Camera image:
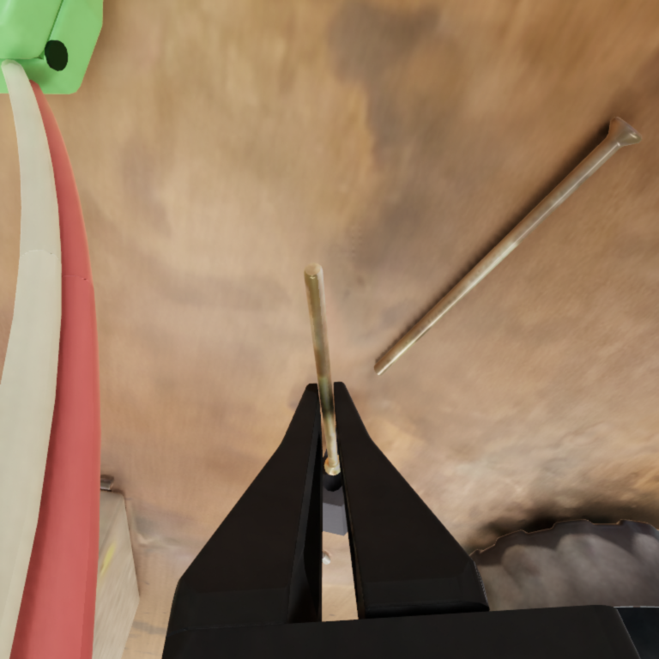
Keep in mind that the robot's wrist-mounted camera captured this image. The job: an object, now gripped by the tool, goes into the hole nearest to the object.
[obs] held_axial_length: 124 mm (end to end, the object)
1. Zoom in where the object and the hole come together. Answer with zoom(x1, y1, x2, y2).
zoom(280, 390, 410, 520)
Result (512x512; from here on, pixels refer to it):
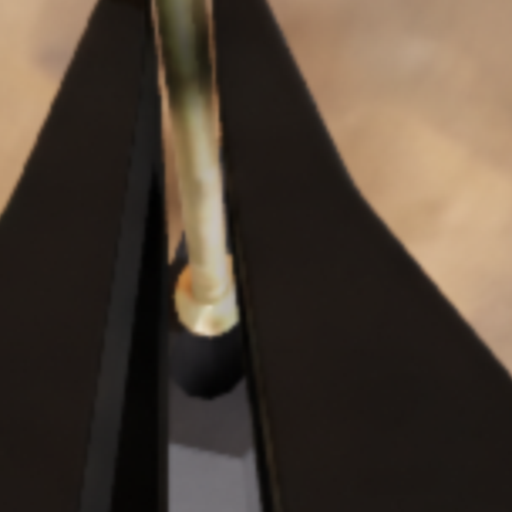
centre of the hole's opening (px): [210, 357]
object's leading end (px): [212, 297]
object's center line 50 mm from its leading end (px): [192, 110]
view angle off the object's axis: 18°
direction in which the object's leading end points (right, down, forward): [0.04, 0.58, 0.81]
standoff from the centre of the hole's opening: 6.4 mm
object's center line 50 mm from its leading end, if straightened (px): [183, 1]
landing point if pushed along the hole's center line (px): [215, 327]

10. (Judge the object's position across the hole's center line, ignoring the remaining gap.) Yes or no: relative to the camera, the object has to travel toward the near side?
Yes

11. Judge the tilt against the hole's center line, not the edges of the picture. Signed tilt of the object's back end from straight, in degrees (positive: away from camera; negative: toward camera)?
-13°

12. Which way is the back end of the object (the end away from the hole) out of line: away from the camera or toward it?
Toward it

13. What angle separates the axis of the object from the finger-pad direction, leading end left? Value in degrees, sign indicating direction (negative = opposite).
+1
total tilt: 13°
